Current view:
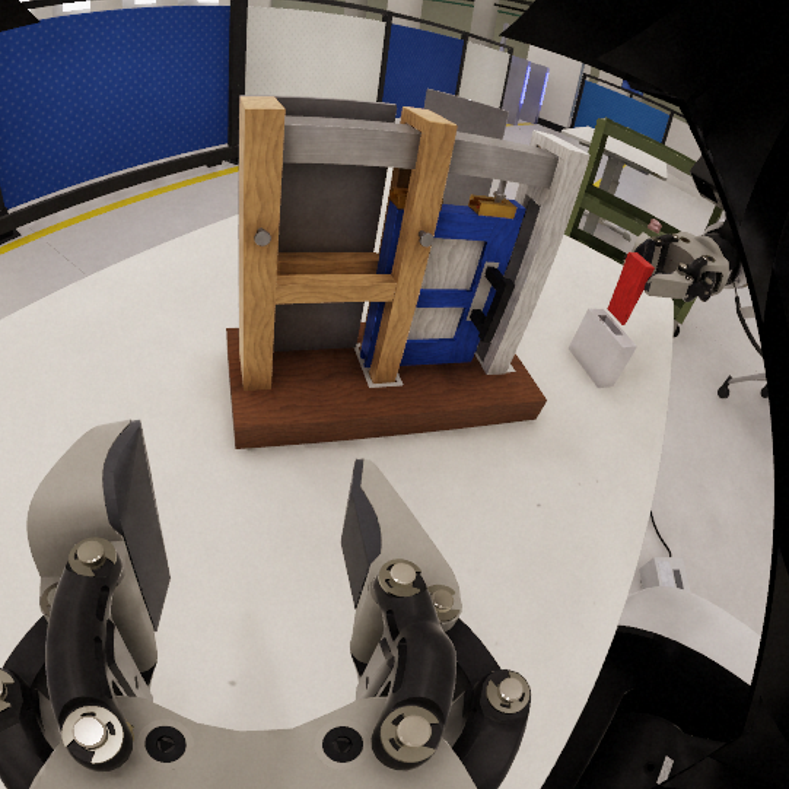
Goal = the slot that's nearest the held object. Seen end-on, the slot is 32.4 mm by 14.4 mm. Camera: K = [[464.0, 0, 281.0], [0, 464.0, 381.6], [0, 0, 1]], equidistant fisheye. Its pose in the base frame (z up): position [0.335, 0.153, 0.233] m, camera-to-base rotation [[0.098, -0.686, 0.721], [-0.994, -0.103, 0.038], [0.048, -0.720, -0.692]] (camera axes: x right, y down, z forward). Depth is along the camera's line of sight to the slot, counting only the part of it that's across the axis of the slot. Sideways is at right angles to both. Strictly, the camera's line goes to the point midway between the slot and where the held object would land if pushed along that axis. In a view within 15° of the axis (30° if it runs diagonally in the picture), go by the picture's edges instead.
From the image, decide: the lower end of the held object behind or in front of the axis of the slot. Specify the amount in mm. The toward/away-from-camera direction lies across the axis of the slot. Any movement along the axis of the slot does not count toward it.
Unclear from this view: probably between 2.0 mm in front and 14.0 mm behind. I'd look again from closer, or from another side.
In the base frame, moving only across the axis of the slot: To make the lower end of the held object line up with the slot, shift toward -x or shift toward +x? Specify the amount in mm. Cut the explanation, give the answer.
-x, 1.3 mm
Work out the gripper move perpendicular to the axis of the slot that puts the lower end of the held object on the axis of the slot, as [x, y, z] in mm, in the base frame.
[-1.3, 2.5, 0.0]
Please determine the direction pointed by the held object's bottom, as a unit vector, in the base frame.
[-0.01, -0.03, -1.00]
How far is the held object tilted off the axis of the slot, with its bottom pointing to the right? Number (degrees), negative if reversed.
1
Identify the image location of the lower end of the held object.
[615, 317]
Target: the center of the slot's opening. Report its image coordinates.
[610, 324]
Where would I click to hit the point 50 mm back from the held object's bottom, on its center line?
[634, 275]
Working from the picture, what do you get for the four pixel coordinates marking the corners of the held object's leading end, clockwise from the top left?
[606, 309], [609, 309], [625, 325], [621, 325]
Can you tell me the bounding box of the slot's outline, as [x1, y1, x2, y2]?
[597, 315, 624, 335]
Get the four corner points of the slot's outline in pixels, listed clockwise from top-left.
[597, 315], [606, 315], [624, 335], [615, 335]
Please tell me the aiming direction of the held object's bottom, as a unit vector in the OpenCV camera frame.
[-0.02, 0.73, 0.69]
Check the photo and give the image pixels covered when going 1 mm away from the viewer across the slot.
0.4
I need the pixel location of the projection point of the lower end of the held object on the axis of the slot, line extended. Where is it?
[614, 317]
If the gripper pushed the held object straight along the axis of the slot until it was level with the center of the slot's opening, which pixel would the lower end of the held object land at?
[611, 324]
